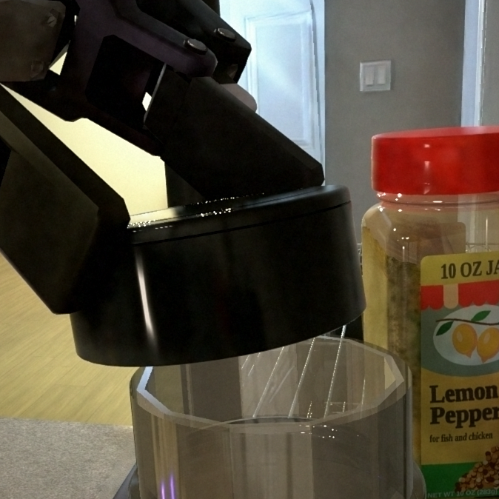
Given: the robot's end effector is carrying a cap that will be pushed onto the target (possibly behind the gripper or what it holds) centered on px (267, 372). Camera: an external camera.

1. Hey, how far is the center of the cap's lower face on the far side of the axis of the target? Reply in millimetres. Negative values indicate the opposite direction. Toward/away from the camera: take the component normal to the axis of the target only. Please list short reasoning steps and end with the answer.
Leading end at x=220, y=324, target at x=267, y=372
Gap along the axis ≈ 8.1 mm
Pushed straight on, it lands at x=222, y=365
Its miss has a component of 9.5 px away from the camera
Scale that way ≈ 1.87 px/mm
Offset = 9.5 / 1.87 = 5.1 mm
Answer: 5.1
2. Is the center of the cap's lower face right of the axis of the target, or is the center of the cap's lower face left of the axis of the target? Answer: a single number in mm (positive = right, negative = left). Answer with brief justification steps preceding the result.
Leading end at x=220, y=324, target at x=267, y=372
Gap along the axis ≈ 8.1 mm
Pushed straight on, it lands at x=222, y=365
Its miss has a component of 44.3 px left
Scale that way ≈ 5.37 px/mm
Offset = 44.3 / 5.37 = 8.2 mm
Answer: -8.2
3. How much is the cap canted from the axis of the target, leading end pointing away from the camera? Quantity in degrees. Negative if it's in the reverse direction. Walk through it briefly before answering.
Leading end at x=220, y=324
20 mm back along its center line: x=202, y=219
If it were straight, that would be at x=213, y=219
The difference has a component of 1.5 px away from the camera
At about 0.85 px/mm, that's 1.5 / 0.85 = 1.8 mm
Its upper end leans asin(1.8 / 20) = 5° that way, so its leading end points towards the camera
Answer: -5
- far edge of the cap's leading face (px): x=223, y=299
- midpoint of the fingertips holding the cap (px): x=226, y=245
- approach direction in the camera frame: [0.07, 0.98, 0.21]
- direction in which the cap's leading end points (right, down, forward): [0.17, 0.98, 0.12]
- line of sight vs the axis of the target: 69°
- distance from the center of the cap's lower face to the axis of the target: 9.7 mm
